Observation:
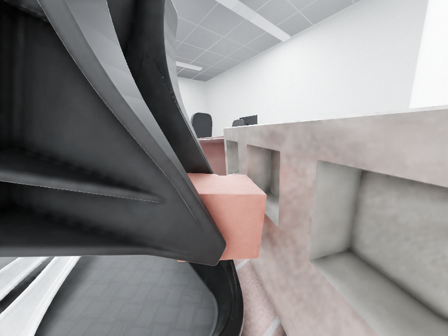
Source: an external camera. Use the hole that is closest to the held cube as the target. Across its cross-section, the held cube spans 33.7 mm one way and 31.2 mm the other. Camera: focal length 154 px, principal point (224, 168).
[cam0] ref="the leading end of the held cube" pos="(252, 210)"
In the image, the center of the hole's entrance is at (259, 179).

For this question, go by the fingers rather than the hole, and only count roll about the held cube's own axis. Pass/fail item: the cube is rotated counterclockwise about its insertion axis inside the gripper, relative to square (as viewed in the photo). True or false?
True

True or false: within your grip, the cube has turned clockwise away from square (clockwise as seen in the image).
False

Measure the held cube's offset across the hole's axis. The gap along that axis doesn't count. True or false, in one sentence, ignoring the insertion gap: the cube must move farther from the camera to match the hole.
False, it must not move farther from the camera.

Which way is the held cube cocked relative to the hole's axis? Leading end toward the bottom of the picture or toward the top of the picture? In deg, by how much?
down, 10°
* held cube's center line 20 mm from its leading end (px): (215, 210)
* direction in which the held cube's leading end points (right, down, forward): [0.99, 0.04, 0.14]
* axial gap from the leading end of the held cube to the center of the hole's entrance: 4.6 mm
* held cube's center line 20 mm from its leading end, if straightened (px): (215, 216)
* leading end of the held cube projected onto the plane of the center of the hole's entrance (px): (259, 208)
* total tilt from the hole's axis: 10°
